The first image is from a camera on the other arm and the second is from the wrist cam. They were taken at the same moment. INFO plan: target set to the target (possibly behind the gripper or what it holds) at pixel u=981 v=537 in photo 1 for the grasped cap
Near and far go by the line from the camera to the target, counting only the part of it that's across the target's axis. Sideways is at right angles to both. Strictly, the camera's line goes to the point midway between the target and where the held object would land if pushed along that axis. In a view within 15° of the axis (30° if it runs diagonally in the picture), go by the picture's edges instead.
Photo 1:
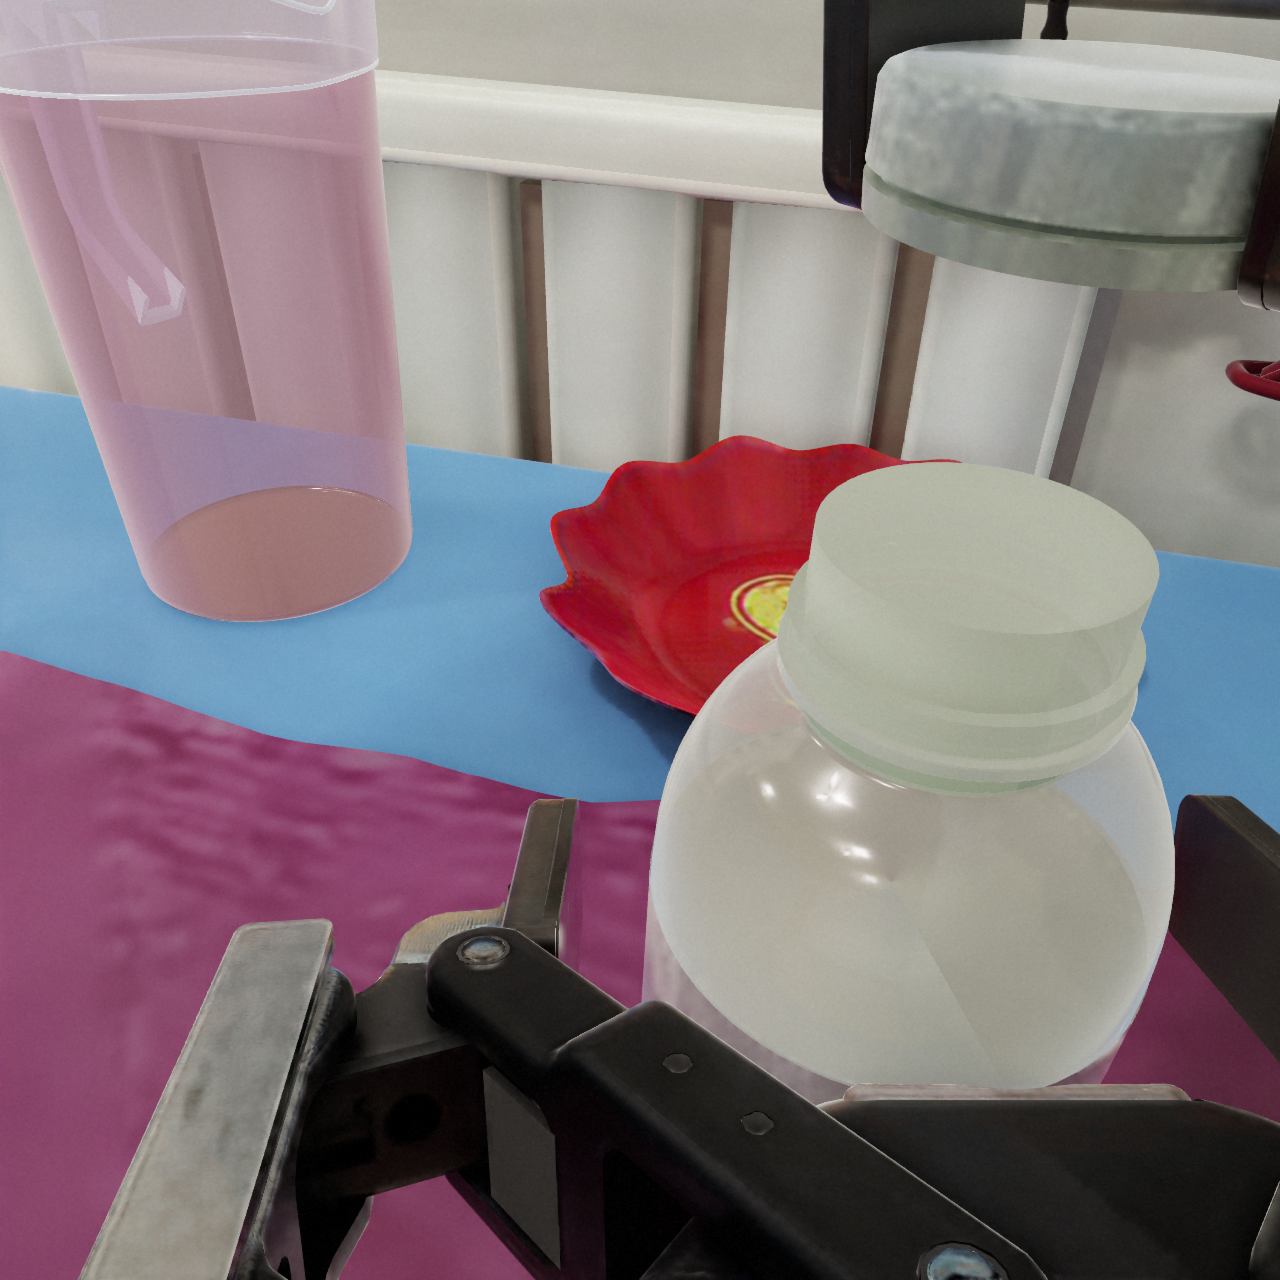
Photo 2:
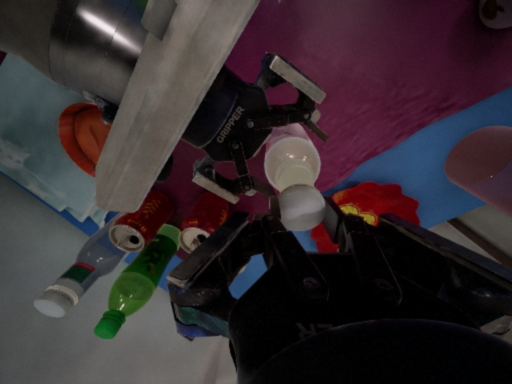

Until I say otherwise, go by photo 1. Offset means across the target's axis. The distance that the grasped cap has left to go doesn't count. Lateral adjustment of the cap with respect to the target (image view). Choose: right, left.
Left
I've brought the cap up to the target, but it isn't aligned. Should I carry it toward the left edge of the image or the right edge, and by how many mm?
The left edge, 2.3 mm
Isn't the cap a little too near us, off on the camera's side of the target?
No
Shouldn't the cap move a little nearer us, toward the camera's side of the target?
Yes
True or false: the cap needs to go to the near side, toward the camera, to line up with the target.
True
